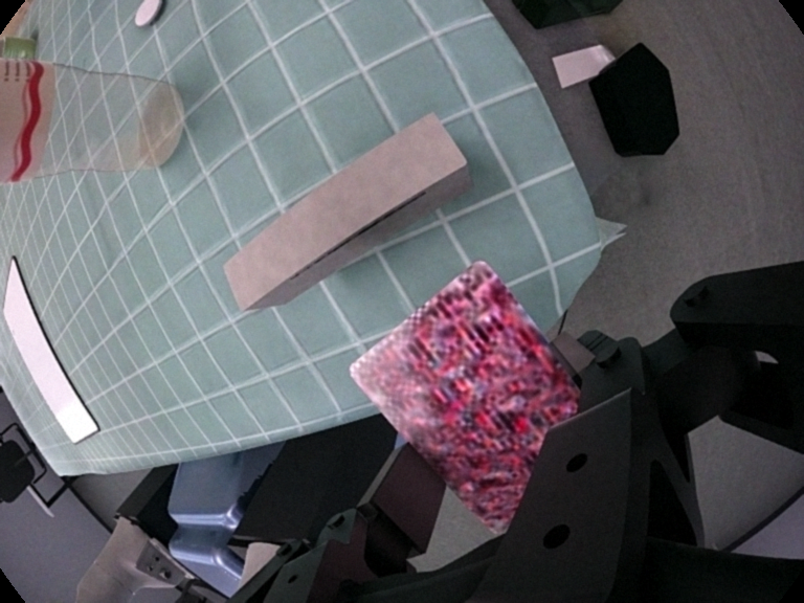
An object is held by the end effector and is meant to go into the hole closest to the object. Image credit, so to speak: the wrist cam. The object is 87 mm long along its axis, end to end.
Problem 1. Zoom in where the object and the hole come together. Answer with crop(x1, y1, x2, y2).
crop(170, 110, 660, 600)
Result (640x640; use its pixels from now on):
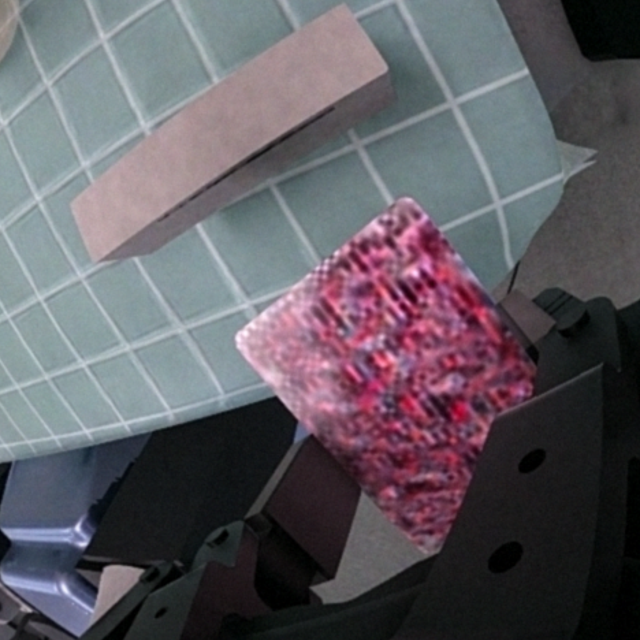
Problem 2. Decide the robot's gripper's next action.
Swing the object's tail end 11.9° to the left, pivoting on its leading end. Shift the object 4.3 mm to the left and 7.3 mm away from the viewer. Then push it straight in.
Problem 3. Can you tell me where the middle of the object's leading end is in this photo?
(312, 270)
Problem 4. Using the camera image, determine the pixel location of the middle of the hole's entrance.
(239, 167)
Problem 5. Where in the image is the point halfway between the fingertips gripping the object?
(424, 409)
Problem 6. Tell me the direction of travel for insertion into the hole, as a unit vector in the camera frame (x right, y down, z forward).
[-0.46, -0.88, 0.06]
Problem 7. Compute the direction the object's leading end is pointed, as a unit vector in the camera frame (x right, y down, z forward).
[-0.64, -0.77, 0.06]
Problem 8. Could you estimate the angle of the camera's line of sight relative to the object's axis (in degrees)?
89.3
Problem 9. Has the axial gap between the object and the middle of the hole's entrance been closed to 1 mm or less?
no
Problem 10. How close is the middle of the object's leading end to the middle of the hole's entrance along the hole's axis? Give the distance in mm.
32.5 mm
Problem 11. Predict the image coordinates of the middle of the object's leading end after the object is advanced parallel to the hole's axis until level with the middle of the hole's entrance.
(250, 151)
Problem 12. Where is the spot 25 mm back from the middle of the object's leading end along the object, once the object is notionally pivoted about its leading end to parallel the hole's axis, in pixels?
(361, 364)
